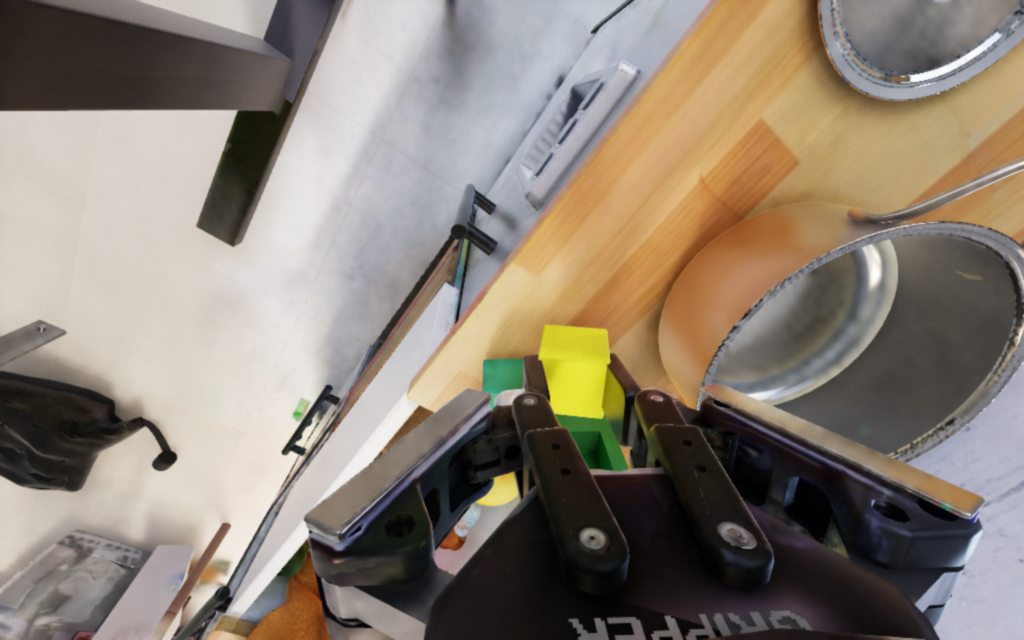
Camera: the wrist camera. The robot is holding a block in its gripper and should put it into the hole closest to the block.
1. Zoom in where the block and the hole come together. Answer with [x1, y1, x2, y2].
[410, 280, 660, 530]
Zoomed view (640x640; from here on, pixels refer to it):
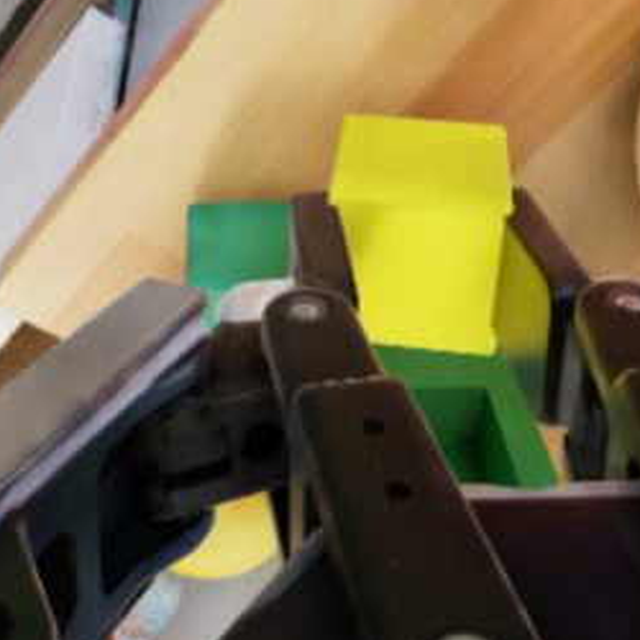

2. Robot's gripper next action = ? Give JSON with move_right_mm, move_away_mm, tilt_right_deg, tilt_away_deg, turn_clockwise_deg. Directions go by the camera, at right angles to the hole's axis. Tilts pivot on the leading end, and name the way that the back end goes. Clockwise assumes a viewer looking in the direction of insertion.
{"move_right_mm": 7.5, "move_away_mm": 6.6, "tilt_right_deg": 1, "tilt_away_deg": 0, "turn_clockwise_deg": -12}

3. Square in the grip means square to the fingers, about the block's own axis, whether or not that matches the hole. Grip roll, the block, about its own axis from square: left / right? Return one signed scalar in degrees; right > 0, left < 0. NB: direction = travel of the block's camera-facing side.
-11
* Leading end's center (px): (410, 294)
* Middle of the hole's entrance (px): (431, 441)
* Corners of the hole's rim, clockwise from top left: (348, 389), (486, 386), (524, 500), (368, 504)
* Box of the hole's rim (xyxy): [348, 386, 524, 504]
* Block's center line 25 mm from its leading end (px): (420, 180)
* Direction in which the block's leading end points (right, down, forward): [0.00, 0.88, 0.47]
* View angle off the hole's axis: 44 deg
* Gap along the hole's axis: 42 mm
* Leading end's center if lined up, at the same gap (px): (453, 279)
